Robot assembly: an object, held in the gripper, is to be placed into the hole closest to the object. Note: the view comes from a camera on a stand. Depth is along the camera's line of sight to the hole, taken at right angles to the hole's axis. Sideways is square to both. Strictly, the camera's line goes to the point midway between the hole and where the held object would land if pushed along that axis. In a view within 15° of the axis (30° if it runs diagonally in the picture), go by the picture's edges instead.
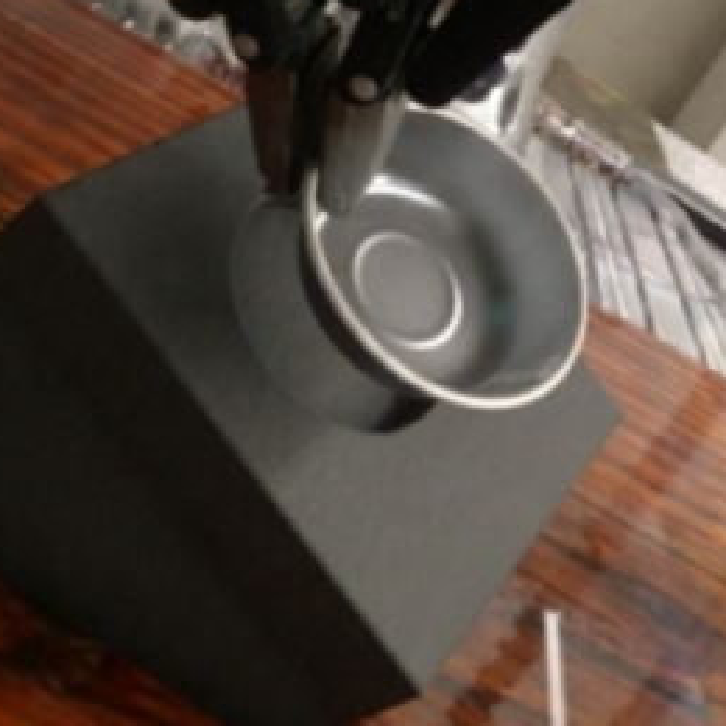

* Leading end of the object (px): (403, 286)
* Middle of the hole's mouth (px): (348, 304)
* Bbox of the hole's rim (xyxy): [229, 184, 451, 433]
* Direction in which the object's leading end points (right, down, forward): [-0.68, 0.45, 0.58]

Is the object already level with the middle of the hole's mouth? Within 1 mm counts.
No
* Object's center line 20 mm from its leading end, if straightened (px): (460, 248)
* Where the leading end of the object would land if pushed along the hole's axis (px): (328, 335)
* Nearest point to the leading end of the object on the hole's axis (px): (421, 256)

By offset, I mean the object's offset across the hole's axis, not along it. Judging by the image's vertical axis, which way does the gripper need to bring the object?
Up

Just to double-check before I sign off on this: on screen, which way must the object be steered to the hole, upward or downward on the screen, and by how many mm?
Upward, 4 mm

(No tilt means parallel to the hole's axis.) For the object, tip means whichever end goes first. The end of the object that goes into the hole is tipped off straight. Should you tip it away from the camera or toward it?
toward

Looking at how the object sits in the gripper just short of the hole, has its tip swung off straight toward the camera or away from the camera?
Its tip has swung 6° away from the camera.

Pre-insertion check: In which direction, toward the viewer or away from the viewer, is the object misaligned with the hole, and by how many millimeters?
Toward the viewer, 12 mm

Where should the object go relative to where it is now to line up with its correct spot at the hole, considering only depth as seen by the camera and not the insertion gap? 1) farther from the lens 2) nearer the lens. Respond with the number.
1
